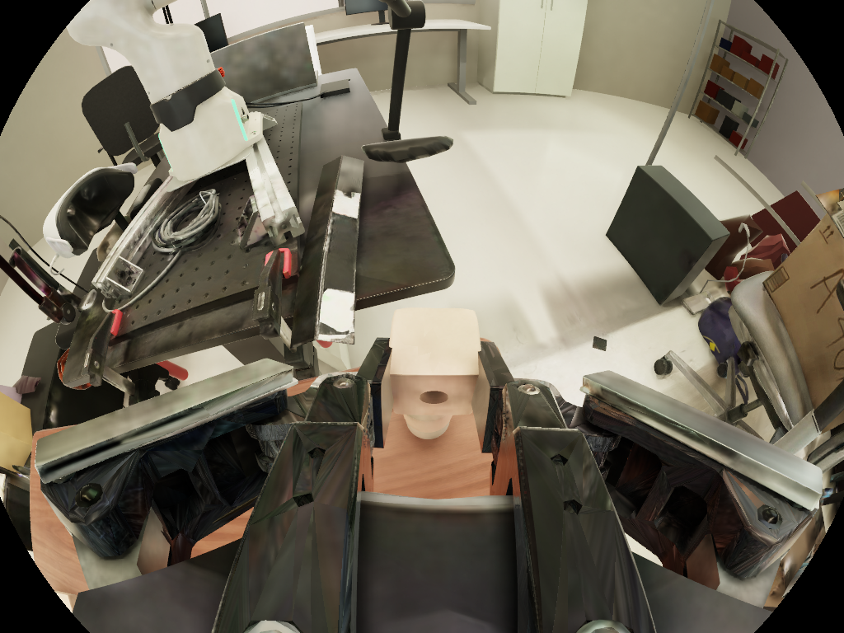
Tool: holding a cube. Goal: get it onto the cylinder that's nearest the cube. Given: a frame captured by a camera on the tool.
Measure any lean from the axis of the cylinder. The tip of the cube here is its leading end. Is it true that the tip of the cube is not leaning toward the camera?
No

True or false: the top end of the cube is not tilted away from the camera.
False

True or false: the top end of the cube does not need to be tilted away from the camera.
True

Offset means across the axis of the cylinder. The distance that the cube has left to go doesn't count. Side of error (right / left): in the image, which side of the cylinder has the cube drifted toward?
Right

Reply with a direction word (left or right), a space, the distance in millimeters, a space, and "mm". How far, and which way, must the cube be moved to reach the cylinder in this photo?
left 2.8 mm

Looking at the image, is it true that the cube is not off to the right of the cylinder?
No

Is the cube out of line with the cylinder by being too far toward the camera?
Yes
